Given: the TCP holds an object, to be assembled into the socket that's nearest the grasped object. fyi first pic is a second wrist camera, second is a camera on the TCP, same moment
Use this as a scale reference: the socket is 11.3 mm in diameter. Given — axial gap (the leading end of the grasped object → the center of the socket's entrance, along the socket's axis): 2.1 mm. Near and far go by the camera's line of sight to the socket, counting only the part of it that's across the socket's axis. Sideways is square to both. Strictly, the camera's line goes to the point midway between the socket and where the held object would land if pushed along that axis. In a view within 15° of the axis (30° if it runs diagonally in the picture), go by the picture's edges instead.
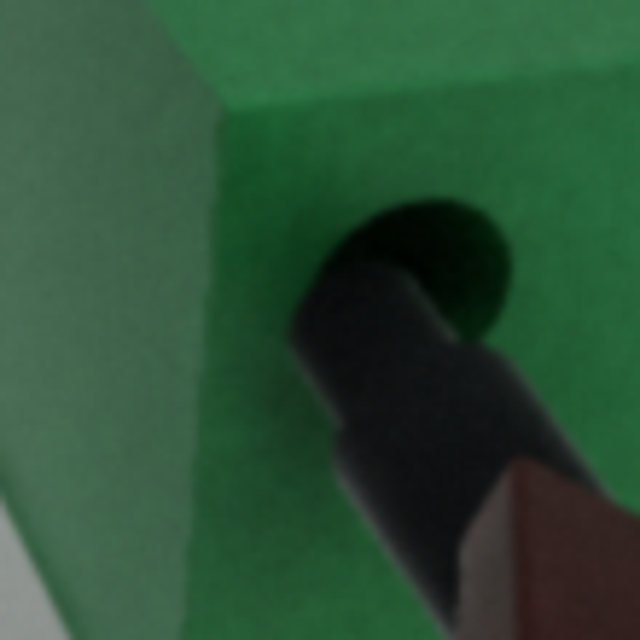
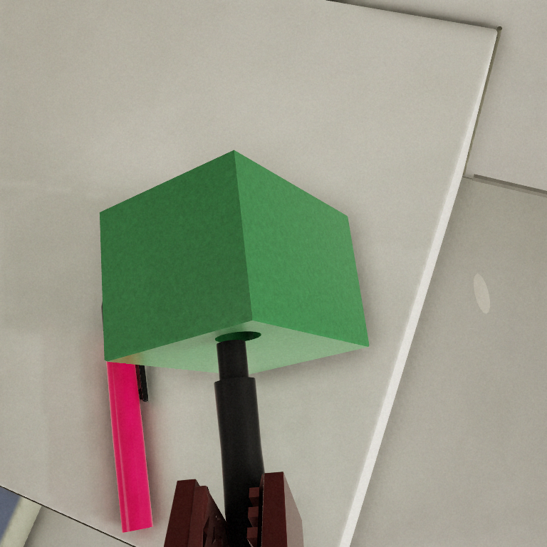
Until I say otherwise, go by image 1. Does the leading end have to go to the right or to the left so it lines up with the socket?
Right

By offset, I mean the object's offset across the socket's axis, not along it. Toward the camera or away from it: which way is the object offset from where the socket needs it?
Toward
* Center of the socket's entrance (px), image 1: [409, 297]
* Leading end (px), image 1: [354, 322]
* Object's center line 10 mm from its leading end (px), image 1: [440, 442]
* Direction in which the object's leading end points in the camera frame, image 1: [-0.44, -0.59, 0.67]
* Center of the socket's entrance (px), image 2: [238, 337]
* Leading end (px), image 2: [230, 343]
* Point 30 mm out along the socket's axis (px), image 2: [251, 465]
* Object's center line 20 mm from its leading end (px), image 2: [239, 429]
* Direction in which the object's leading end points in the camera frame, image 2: [-0.12, -0.94, 0.32]
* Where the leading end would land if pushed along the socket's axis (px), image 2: [230, 334]
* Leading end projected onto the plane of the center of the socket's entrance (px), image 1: [338, 299]

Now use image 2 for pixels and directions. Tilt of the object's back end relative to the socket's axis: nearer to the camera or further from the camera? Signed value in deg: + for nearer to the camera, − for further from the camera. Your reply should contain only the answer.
+0.5

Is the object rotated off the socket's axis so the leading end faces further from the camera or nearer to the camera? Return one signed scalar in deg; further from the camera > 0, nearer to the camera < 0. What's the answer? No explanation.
+0.5

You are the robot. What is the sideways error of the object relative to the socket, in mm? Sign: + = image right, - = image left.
-1.9 mm

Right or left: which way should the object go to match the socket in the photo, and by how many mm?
Right, 1.9 mm

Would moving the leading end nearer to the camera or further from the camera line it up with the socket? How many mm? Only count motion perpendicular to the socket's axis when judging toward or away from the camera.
3.5 mm further

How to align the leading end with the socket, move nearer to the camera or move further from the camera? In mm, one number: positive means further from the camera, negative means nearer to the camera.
+3.5
